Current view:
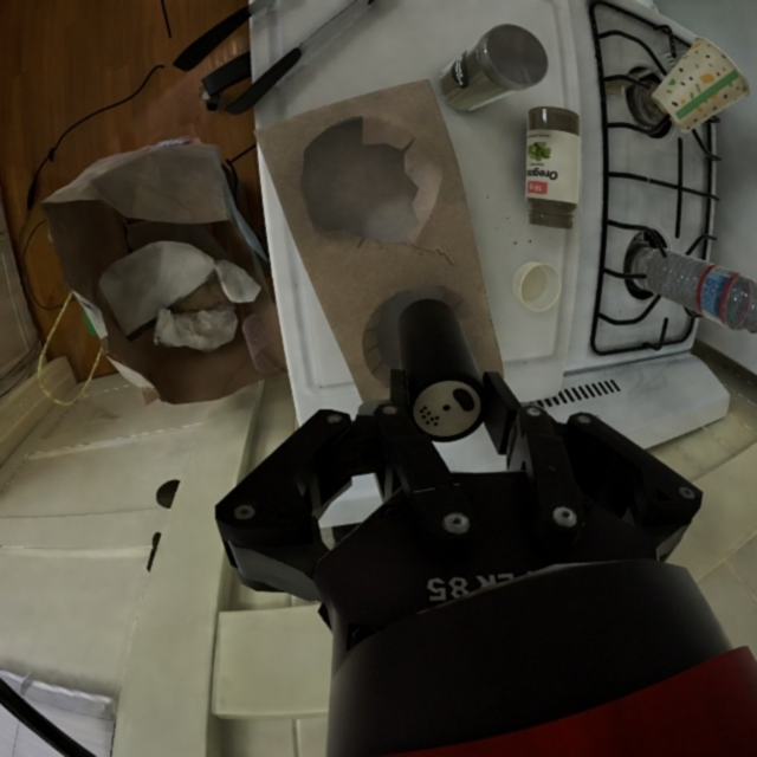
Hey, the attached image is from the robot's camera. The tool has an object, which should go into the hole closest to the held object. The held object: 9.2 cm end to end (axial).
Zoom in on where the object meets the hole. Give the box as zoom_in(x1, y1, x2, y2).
zoom_in(270, 190, 570, 490)
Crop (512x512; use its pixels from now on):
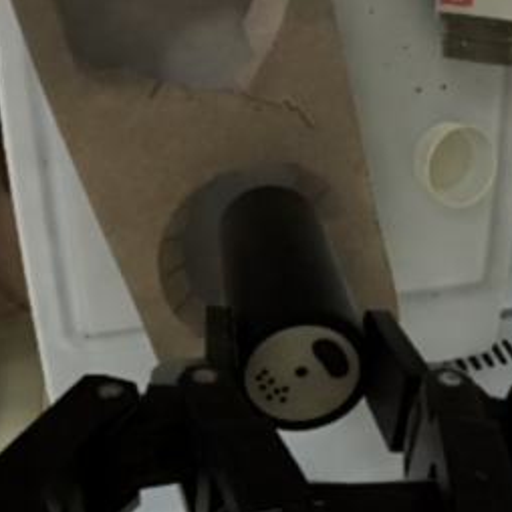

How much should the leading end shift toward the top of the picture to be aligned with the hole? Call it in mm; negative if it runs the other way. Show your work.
Leading end at [269, 235], hole at [263, 260]
Gap along the axis ≈ 5.9 mm
Pushed straight in, it lands at [265, 229]
Its miss has a component of 30.5 px toward the top of the picture
Scale that way ≈ 2.4 px/mm
Offset = 30.5 / 2.4 = 12.7 mm
=> -12.7

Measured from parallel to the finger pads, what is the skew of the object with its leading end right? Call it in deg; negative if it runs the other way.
0

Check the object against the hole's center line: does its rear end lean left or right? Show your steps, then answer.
Leading end at [269, 235]
50 mm back along its center line: [284, 298]
If it were straight, that would be at [314, 290]
The difference has a component of 27.8 px left
At about 3.05 px/mm, that's 27.8 / 3.05 = 9.1 mm
Its rear end leans asin(9.1 / 50) = 10° that way, so its leading end points right
=> left

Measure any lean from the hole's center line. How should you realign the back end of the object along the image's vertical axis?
Tilt it up

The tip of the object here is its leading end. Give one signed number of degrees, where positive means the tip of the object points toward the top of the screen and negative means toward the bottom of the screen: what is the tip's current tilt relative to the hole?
3

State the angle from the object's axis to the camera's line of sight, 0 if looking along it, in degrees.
24°

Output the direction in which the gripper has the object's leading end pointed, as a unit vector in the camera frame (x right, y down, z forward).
[0.02, -0.51, 0.86]

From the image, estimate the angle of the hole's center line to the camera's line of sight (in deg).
27°

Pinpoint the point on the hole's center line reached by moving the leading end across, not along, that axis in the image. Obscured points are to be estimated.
[267, 266]
